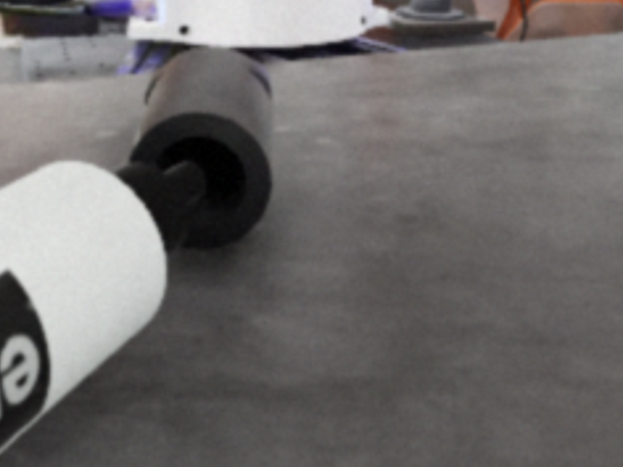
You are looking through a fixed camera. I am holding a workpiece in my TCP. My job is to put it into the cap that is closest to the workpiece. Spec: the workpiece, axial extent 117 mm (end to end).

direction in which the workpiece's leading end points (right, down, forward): [0.46, -0.20, 0.87]
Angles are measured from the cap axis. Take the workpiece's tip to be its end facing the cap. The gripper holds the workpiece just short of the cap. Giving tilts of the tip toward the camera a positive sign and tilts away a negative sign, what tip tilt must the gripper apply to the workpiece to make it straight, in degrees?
-4°
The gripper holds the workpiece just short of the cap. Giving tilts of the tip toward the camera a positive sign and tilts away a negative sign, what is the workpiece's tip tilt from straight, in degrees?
+4°
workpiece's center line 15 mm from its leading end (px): x=122, y=225
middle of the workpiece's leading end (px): x=199, y=173
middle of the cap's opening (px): x=198, y=182
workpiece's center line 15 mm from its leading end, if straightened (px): x=188, y=231
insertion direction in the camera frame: [0.05, -0.21, 0.98]
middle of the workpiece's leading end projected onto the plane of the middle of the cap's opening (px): x=200, y=164
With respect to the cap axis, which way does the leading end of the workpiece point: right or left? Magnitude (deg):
24° right
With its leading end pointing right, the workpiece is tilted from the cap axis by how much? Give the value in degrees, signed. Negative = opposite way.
24
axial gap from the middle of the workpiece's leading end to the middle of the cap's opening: 2.8 mm
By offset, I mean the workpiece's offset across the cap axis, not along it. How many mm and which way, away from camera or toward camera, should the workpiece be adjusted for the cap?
2.0 mm away from the camera.
